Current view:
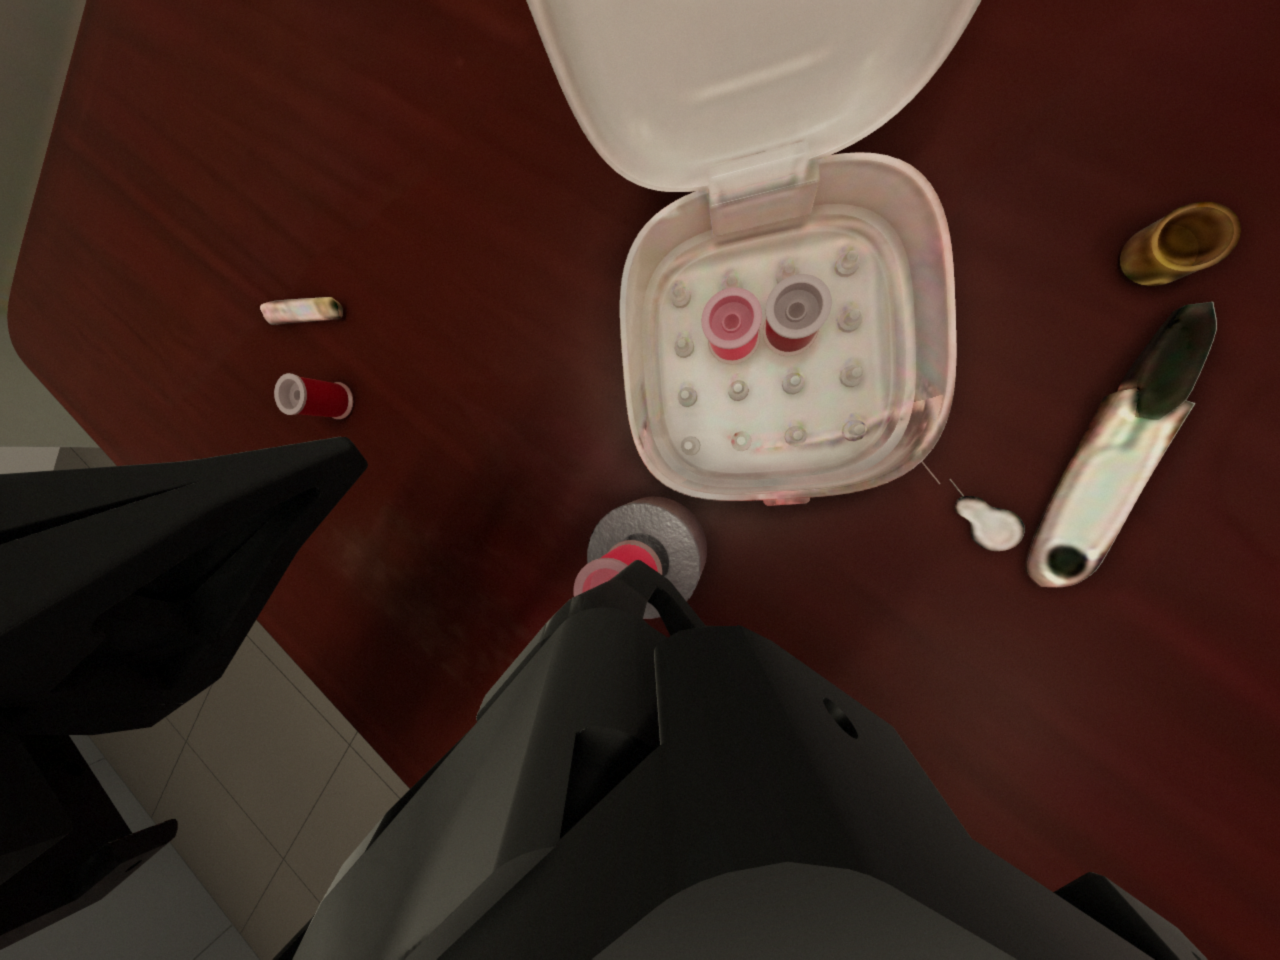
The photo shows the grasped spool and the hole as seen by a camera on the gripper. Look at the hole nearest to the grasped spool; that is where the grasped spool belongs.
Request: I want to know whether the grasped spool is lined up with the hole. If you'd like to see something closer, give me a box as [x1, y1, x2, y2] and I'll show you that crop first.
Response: [590, 510, 710, 630]
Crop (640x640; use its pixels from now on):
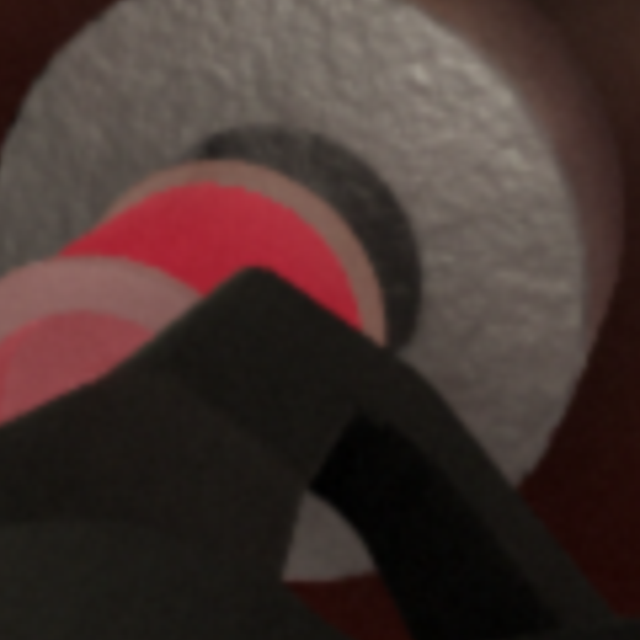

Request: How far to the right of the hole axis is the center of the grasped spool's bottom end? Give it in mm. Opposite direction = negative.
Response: 2.8

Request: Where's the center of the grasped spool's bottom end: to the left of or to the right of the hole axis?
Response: right

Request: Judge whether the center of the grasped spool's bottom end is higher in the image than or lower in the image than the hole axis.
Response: higher
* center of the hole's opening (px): (272, 274)
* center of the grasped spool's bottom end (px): (229, 317)
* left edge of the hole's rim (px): (128, 263)
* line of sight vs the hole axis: 21.5°
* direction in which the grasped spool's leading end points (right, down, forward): [0.27, -0.06, 0.96]
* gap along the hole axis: 21.5 mm
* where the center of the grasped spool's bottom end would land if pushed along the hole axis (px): (306, 242)
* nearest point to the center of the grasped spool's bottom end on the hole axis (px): (192, 353)
